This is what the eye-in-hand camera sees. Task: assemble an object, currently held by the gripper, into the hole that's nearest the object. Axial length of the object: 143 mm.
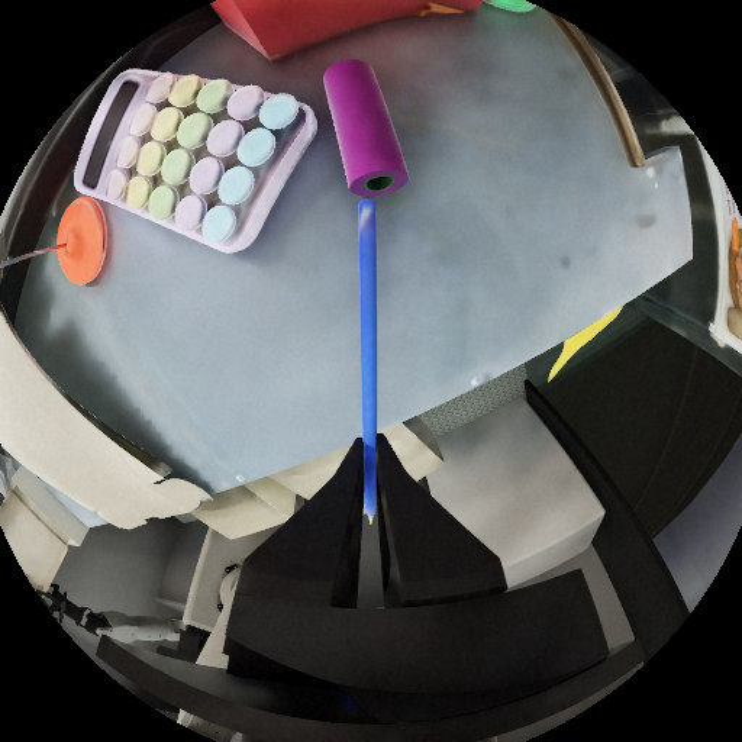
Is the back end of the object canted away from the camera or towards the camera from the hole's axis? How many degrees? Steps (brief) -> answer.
If it were straight, the object would be seen about 67° from end-on
It's seen about 75° from end-on
Its back end leans 75 - 67 = 8° away from the camera, so its leading end points towards the camera
Answer: Away, 8 deg
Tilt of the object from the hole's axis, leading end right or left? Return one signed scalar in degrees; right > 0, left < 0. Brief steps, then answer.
Leading end at (367, 199)
50 mm back along its center line: (369, 346)
If it were straight, that would be at (399, 347)
The difference has a component of 30.7 px left
At about 3.01 px/mm, that's 30.7 / 3.01 = 10.2 mm
Its back end leans asin(10.2 / 50) = 12° that way, so its leading end points right
Answer: +12
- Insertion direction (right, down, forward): [-0.20, -0.96, -0.21]
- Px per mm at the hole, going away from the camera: 1.2
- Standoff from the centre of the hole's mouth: 6.7 mm
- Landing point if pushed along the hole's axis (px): (363, 182)
